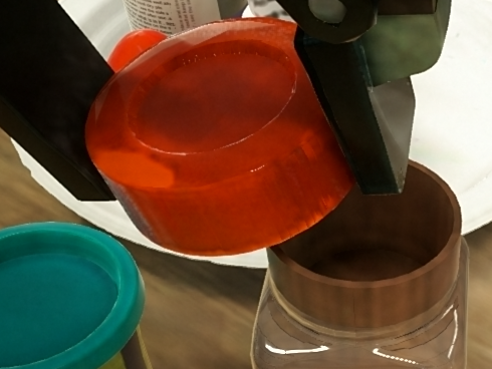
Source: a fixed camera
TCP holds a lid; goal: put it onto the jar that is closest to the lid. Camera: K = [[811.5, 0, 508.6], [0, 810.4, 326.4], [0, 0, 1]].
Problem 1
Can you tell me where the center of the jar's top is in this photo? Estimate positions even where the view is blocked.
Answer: (363, 214)
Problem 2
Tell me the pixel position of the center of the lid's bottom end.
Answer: (247, 162)
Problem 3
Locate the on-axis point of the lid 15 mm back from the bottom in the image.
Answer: (212, 95)
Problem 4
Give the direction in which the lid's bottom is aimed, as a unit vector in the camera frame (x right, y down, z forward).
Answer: [0.12, 0.57, 0.81]
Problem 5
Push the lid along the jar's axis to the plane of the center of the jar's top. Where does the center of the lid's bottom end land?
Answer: (254, 198)
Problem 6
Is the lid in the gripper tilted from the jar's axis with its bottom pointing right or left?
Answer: right
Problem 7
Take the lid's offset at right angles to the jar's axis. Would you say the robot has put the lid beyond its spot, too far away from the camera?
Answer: Yes
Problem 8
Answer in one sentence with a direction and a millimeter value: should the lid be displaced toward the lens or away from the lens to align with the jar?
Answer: It should be displaced 6.8 mm toward the lens.
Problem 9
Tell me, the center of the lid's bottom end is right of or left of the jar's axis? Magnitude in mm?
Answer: left, 19.5 mm
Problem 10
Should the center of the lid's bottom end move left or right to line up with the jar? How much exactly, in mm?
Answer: right, 19.5 mm
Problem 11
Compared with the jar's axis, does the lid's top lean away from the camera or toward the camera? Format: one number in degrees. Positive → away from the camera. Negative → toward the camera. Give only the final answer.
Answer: -1.2
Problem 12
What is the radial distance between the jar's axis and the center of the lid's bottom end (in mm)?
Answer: 20.6 mm
